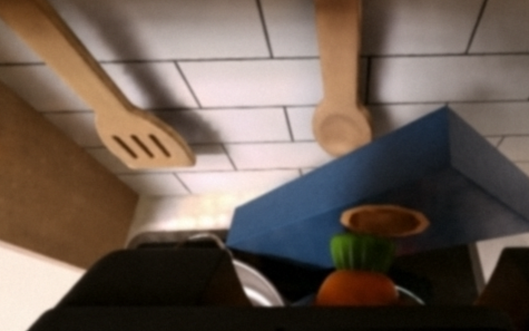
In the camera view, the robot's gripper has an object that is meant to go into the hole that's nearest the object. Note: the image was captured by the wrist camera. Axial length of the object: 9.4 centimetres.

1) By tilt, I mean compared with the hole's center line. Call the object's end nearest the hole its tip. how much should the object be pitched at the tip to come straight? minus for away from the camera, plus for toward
-5°

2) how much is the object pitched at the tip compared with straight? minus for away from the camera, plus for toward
+5°

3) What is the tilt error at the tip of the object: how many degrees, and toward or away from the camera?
5° toward the camera

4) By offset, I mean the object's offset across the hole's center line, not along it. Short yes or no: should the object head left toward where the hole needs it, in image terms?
No

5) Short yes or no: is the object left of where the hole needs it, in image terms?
Yes

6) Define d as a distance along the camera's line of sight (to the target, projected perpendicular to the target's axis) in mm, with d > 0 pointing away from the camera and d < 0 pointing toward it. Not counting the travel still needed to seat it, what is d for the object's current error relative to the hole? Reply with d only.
4.0

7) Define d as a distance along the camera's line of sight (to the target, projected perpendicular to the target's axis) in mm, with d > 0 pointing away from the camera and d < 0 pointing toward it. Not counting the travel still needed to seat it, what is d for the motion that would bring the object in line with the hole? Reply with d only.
-4.0
